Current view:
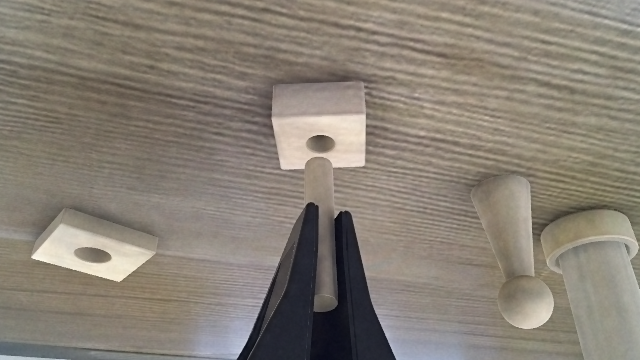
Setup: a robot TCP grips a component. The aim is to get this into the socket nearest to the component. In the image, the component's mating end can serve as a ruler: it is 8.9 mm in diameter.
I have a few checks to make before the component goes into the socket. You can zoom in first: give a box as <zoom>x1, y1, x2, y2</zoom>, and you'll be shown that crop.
<zoom>210, 30, 440, 260</zoom>
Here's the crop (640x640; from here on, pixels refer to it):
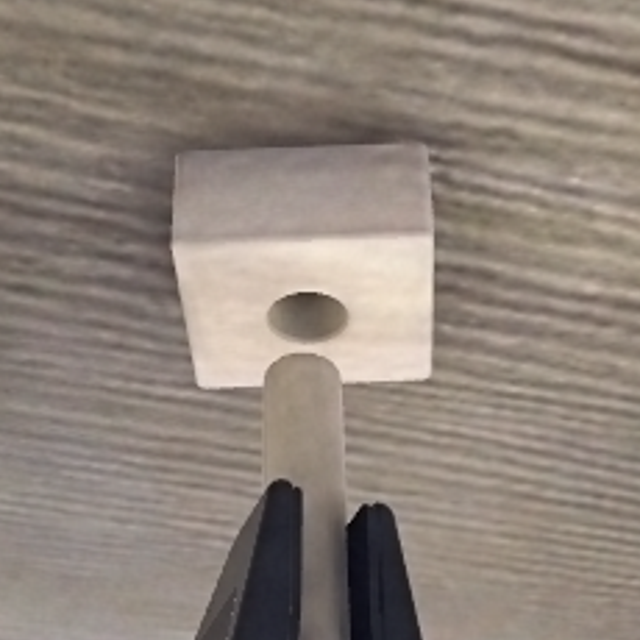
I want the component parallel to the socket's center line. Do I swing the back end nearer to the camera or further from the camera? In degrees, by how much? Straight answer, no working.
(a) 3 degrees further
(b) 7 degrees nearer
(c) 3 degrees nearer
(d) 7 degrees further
d
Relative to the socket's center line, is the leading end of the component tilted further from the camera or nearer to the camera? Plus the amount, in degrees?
Further, 7 degrees
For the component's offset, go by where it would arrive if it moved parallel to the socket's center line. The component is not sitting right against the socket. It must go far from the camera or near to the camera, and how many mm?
Far from the camera, by 6.9 mm.
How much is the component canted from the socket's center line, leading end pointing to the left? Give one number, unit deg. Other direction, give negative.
1
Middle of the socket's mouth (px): (307, 320)
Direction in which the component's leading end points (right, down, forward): [-0.02, -0.75, 0.66]
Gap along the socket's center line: 13.5 mm
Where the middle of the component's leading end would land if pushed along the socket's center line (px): (301, 284)
